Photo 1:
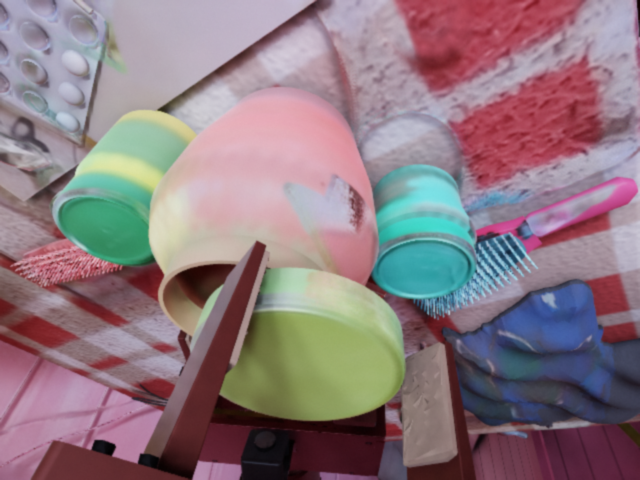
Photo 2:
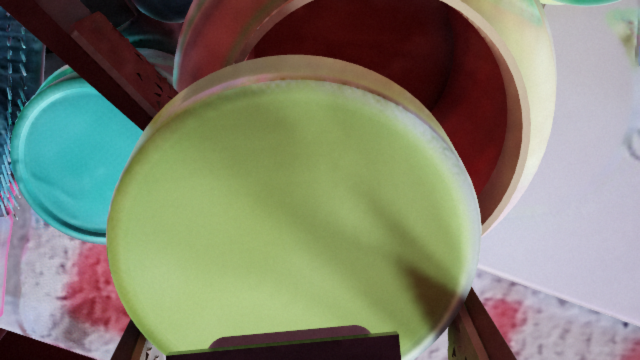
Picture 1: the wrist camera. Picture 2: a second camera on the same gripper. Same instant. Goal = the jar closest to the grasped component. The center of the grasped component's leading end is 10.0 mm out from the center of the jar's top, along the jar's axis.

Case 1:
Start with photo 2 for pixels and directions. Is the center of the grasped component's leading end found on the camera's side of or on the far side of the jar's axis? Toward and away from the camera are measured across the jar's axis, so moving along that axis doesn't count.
Far side

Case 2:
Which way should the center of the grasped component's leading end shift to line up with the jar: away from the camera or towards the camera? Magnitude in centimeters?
1.74 cm towards

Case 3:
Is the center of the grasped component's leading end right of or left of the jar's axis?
Left

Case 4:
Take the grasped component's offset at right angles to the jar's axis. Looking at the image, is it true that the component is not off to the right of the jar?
Yes

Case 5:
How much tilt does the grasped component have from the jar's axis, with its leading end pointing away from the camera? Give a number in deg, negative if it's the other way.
-6

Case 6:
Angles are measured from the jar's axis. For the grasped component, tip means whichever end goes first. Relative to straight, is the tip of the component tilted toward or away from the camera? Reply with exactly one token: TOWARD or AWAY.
TOWARD

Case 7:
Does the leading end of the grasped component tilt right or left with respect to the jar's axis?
Left

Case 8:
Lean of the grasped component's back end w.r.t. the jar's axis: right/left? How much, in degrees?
3 deg right

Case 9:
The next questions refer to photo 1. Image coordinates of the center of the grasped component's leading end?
(301, 338)

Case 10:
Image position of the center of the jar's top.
(246, 316)

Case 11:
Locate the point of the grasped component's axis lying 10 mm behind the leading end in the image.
(298, 359)

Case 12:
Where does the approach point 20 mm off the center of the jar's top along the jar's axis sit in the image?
(235, 358)

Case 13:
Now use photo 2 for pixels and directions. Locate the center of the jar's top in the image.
(372, 141)

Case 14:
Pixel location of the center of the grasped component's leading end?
(295, 223)

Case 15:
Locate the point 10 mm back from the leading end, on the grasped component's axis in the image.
(296, 245)

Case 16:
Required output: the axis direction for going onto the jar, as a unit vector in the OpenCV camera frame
[0.01, -0.35, 0.94]

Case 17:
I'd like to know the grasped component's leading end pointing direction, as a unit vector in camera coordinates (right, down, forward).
[-0.05, -0.44, 0.90]

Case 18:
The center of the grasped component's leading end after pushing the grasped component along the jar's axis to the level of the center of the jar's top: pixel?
(297, 207)

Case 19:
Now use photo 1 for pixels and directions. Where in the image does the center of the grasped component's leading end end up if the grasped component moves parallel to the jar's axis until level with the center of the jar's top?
(303, 318)
